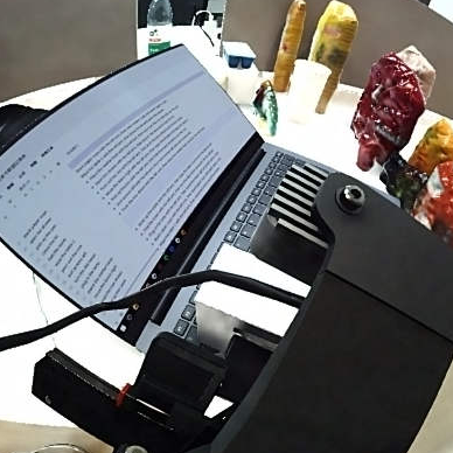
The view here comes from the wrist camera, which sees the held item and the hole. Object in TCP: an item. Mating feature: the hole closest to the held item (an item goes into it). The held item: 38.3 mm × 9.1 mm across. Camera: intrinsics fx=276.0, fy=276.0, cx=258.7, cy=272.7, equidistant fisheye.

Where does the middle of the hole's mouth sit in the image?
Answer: (261, 340)

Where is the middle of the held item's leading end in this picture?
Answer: (259, 347)

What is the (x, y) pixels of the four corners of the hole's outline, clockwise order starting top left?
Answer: (234, 326), (291, 350), (287, 353), (232, 331)

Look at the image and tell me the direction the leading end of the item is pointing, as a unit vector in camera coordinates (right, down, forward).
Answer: [0.31, -0.73, 0.61]

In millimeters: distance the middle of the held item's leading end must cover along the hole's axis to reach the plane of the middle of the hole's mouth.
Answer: 3.5 mm

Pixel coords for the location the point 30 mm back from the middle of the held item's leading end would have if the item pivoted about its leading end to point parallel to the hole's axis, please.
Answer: (242, 390)

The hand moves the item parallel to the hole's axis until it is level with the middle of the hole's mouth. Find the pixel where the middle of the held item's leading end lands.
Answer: (260, 342)

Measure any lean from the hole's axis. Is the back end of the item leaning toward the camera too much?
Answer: Yes

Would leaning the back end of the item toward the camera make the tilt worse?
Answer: Yes

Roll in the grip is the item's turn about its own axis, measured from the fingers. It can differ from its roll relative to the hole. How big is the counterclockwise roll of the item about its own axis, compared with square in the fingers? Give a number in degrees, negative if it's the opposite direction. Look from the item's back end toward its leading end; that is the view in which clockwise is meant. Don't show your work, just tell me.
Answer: -1

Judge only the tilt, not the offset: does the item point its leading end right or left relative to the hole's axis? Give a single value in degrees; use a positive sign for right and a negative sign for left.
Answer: -1

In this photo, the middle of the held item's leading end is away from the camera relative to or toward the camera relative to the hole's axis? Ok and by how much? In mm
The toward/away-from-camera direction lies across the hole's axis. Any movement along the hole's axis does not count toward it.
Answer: Hard to tell from this view: probably between 3.0 mm toward and 8.0 mm away. A closer look or another angle would help.

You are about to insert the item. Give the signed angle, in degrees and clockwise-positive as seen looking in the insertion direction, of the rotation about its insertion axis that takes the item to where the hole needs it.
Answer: -9°

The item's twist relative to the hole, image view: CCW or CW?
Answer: CW

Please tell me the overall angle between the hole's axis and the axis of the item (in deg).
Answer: 7°
